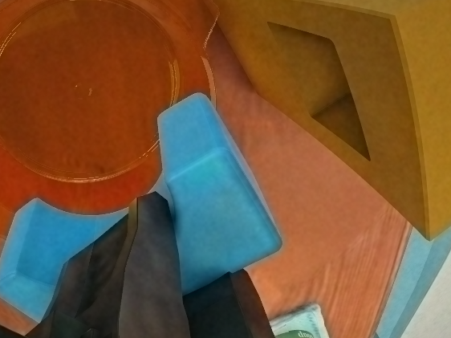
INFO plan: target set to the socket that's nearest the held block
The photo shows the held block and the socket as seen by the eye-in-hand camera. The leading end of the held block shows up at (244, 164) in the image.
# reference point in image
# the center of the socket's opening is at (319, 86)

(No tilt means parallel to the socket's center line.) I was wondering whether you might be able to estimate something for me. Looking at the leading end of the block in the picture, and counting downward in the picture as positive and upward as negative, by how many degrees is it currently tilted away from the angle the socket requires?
+4°
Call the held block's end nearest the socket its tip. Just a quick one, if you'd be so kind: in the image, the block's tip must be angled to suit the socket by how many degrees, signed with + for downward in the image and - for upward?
-4°
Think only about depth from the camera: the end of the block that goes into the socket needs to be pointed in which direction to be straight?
Away from the camera
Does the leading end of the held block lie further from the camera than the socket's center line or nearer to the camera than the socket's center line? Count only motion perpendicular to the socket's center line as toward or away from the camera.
Nearer
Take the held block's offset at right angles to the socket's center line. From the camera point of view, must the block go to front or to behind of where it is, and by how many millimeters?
To behind, 6.6 mm
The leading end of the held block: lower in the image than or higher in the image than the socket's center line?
Lower
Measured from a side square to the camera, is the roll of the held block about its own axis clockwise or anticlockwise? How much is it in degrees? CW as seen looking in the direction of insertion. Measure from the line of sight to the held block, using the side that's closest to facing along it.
Clockwise, 35 deg
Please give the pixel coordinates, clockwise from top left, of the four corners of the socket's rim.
(265, 21), (332, 39), (371, 162), (310, 116)
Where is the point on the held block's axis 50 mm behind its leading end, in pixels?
(76, 257)
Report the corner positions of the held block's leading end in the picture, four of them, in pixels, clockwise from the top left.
(202, 88), (254, 176), (286, 248), (227, 145)
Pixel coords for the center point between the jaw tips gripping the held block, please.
(163, 256)
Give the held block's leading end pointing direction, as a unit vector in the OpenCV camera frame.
[0.85, -0.43, -0.30]
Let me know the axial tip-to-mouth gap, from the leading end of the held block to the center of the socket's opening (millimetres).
27.6 mm
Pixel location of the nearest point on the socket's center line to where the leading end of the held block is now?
(227, 142)
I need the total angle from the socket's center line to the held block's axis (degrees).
8 deg
